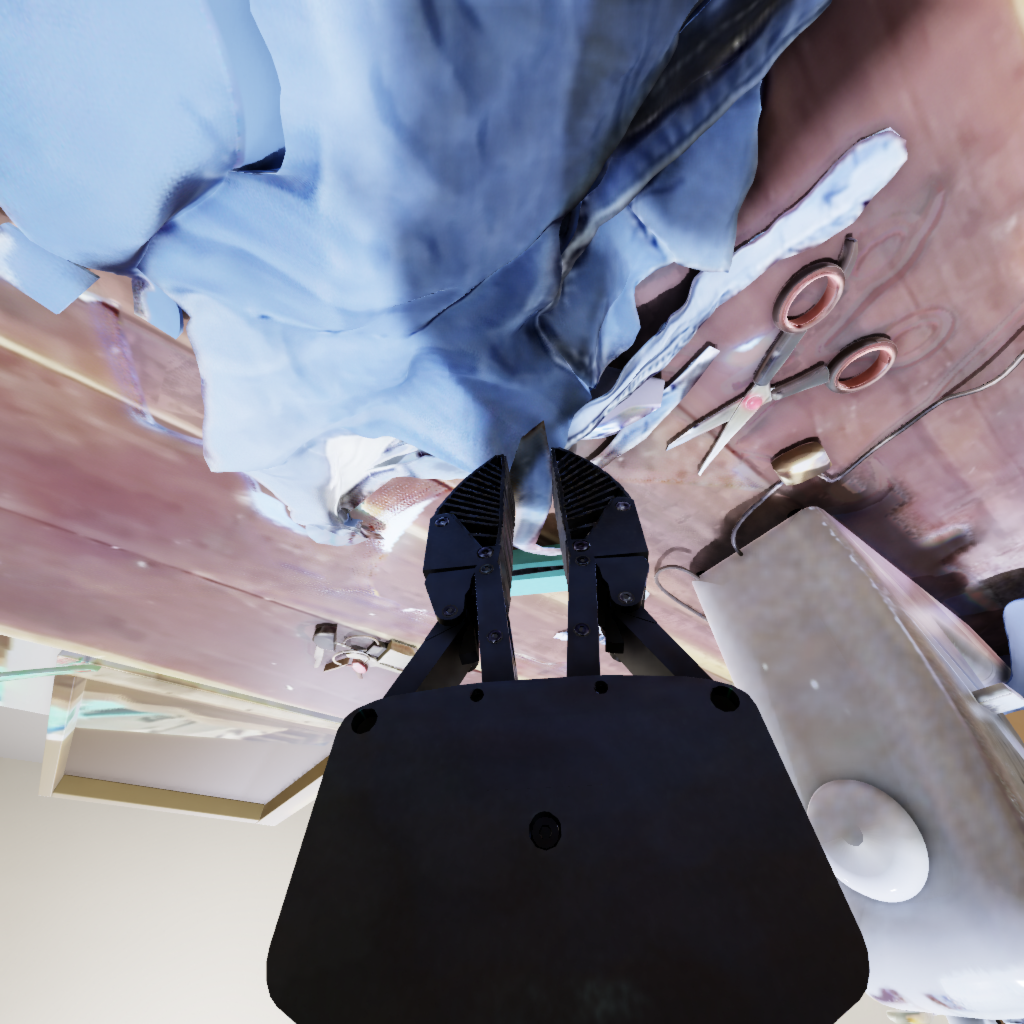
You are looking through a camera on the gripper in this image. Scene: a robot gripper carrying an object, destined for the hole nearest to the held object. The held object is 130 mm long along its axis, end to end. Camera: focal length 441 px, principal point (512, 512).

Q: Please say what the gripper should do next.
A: Shift the object 16.6 mm left and 9.6 mm away from the camera. Then guide it straight in.
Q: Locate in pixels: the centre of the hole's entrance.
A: (534, 570)
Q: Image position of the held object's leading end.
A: (555, 554)
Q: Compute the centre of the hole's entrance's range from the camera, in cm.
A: 32.4 cm
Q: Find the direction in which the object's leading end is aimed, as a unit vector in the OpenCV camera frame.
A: [0.15, 0.47, 0.87]
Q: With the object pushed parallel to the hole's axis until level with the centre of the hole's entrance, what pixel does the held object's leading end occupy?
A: (559, 576)
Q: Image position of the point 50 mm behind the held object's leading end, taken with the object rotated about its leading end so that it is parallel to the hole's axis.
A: (548, 517)
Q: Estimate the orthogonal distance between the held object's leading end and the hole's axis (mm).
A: 19.2 mm
